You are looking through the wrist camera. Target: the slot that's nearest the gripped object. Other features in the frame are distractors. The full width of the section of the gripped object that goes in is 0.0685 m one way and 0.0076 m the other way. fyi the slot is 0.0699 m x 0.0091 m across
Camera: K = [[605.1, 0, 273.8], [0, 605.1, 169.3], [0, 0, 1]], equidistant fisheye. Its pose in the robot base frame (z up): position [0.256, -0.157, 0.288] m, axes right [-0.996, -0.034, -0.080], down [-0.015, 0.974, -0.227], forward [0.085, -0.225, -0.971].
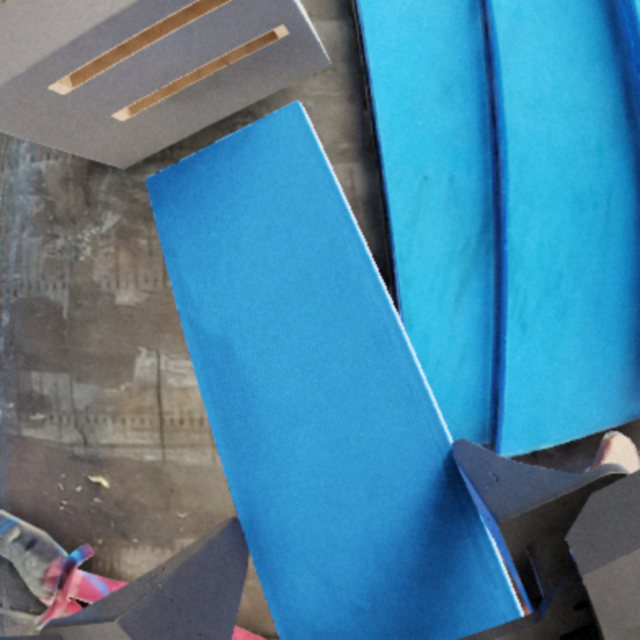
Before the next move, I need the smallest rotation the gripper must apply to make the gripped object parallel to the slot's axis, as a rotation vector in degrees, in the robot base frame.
[-10, -4, 2]

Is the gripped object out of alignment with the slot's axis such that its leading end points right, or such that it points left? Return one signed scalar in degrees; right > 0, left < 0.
3

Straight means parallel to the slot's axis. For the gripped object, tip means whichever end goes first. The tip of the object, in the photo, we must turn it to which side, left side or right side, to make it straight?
left

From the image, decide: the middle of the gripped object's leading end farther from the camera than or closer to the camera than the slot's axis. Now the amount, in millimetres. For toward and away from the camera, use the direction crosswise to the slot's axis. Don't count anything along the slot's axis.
2 mm farther

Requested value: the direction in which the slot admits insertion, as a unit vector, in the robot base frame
[0.41, -0.91, 0.00]

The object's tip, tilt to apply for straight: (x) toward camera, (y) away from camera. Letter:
x

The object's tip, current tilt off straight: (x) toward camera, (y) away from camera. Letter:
y

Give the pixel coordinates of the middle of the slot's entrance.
(198, 74)

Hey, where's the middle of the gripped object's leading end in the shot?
(222, 141)

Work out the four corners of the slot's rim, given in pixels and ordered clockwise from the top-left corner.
(119, 111), (273, 29), (279, 38), (130, 116)

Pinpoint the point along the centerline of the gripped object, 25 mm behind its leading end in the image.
(242, 198)

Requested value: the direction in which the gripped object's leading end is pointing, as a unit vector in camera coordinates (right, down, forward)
[-0.32, -0.85, 0.41]

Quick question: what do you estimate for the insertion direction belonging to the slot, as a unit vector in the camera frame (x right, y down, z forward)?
[-0.38, -0.90, 0.24]

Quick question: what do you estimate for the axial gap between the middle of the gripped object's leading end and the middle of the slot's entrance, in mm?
29

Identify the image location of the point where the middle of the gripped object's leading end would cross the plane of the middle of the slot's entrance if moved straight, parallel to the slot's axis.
(197, 77)
